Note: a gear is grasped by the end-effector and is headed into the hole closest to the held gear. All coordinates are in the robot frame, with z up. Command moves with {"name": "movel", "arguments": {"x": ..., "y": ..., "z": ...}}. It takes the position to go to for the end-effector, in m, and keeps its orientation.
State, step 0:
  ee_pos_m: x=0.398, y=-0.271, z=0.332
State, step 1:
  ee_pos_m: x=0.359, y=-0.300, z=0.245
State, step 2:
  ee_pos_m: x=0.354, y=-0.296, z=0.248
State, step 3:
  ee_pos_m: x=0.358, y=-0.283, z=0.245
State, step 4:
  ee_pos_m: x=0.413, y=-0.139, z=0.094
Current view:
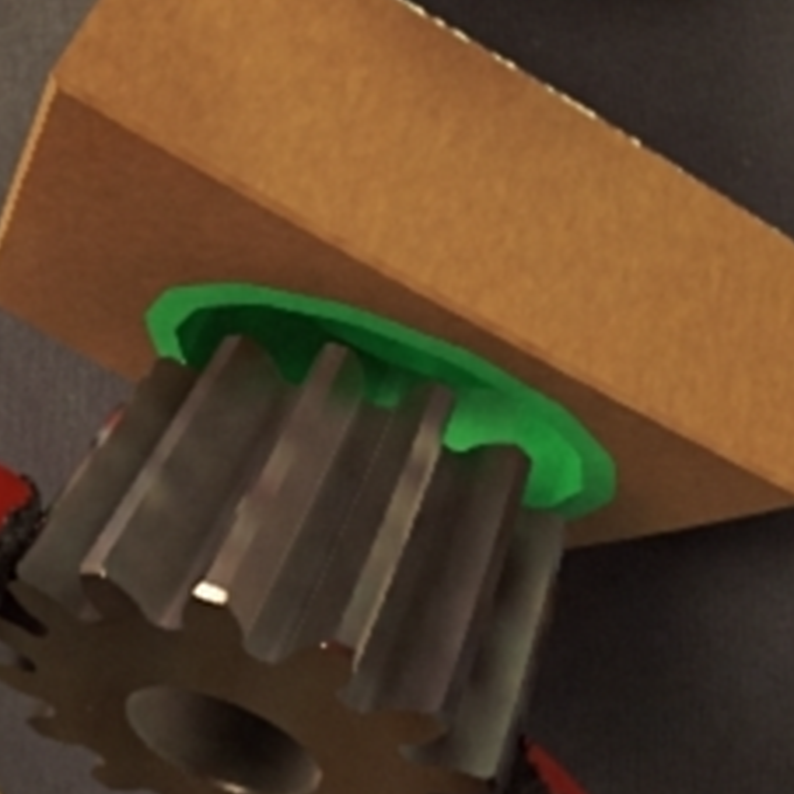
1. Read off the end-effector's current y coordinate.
-0.139 m
